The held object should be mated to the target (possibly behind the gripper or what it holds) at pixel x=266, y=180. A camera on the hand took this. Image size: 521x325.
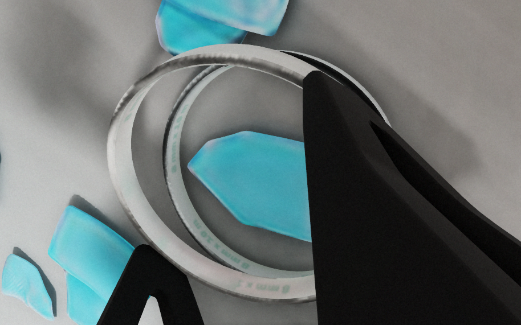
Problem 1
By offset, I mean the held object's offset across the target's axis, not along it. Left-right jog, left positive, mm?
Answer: -2.7 mm
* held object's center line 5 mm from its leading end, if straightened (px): (238, 190)
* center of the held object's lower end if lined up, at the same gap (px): (253, 192)
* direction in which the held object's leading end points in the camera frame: [0.29, -0.48, 0.83]
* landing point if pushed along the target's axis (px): (258, 173)
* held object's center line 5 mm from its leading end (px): (239, 194)
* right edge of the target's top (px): (402, 200)

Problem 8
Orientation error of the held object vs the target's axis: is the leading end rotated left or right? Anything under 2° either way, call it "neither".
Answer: left

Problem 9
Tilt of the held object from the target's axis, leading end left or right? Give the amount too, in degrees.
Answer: left, 4°
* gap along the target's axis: 10.5 mm

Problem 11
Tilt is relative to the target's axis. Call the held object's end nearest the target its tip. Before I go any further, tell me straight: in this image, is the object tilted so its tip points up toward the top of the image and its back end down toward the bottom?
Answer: Yes

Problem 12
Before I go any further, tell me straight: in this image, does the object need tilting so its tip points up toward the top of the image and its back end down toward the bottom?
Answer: No
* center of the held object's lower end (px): (245, 184)

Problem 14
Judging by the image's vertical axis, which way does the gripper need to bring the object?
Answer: Down

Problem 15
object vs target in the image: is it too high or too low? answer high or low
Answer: high
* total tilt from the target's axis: 14°
